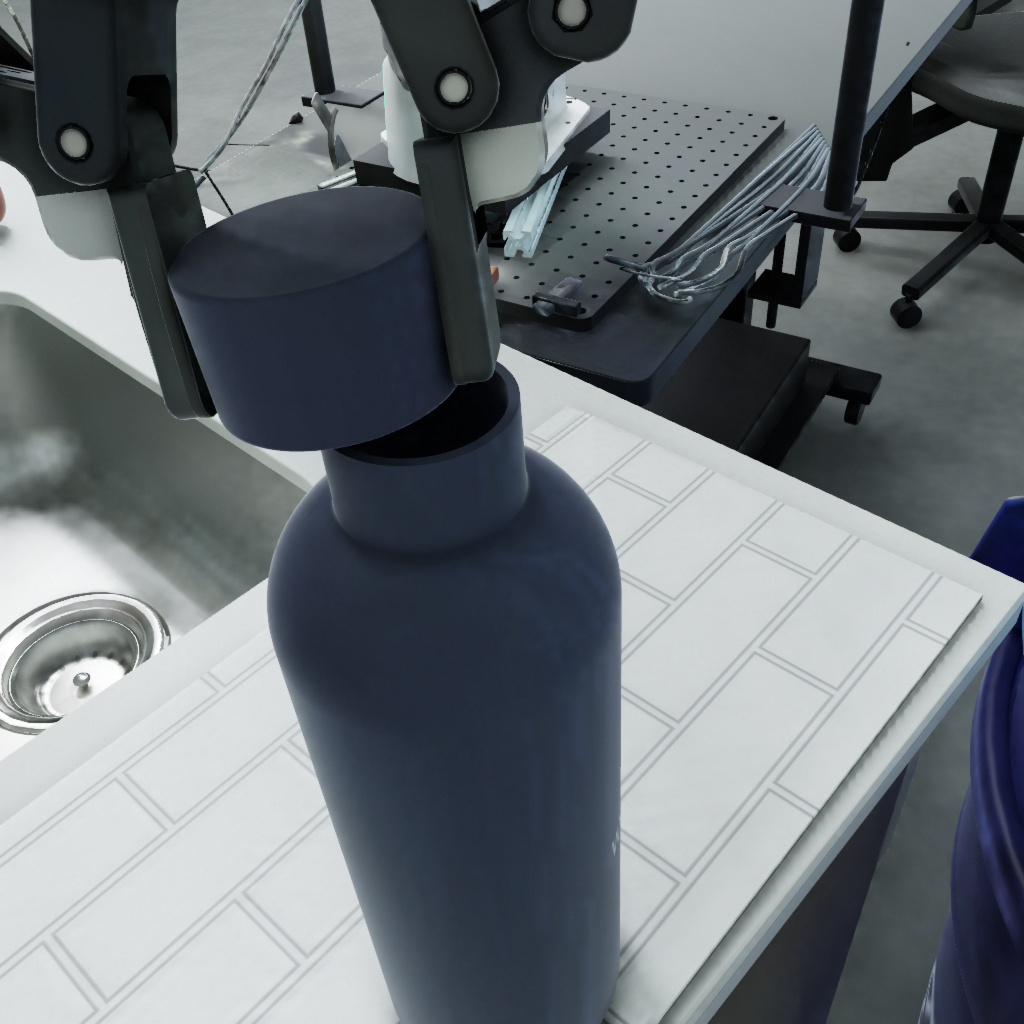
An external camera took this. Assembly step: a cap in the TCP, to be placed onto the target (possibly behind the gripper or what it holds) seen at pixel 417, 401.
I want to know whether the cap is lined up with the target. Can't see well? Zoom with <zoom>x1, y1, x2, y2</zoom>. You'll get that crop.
<zoom>80, 140, 600, 660</zoom>
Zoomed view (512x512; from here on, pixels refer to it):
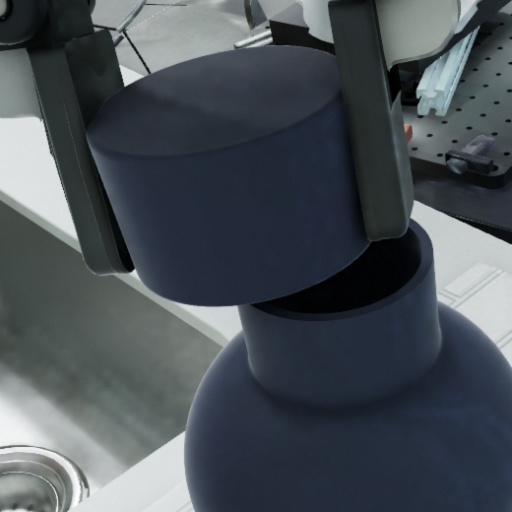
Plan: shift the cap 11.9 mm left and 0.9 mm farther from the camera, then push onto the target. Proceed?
No. That move goes the wrong way. Swing the cap's rear end 4° right and 5° closer to the camera, pivoting on its bottom. Shift the cap 11.9 mm right and 0.9 mm farther from the camera. Then guide it straight on.
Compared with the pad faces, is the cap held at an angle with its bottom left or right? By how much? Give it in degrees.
0°
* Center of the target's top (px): (331, 257)
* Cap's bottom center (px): (259, 238)
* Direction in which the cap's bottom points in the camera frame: [0.15, 0.78, 0.60]
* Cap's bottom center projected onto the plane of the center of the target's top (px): (266, 271)
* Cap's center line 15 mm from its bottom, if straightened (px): (243, 162)
